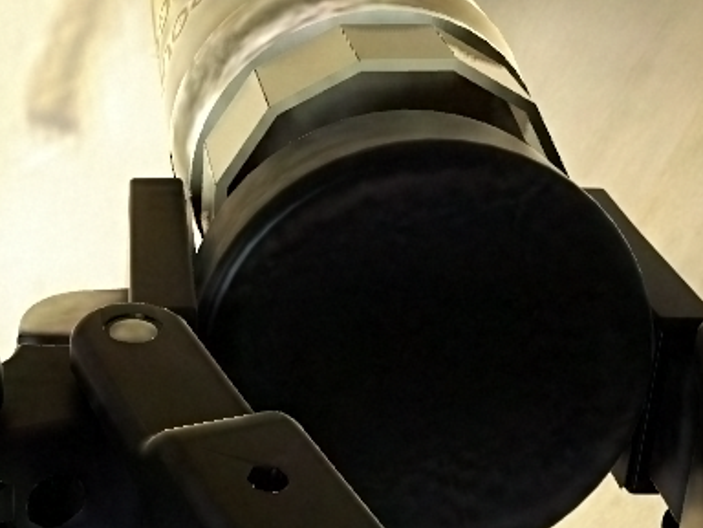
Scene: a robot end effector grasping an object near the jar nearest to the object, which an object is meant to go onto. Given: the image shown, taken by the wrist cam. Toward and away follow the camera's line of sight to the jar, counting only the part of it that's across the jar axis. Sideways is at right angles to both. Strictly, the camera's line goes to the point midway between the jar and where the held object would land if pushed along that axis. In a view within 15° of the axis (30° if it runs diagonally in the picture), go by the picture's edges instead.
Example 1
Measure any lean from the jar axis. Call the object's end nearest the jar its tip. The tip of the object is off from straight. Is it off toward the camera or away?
away
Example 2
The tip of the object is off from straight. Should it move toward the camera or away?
toward
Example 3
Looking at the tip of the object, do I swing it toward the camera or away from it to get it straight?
Toward
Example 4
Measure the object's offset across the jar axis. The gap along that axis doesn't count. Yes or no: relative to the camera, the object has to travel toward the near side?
Yes
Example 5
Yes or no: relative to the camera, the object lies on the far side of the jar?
Yes
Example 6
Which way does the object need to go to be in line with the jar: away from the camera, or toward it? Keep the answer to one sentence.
It needs to go toward the camera.
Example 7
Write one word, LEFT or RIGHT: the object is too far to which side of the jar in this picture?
LEFT
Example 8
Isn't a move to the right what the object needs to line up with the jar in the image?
Yes
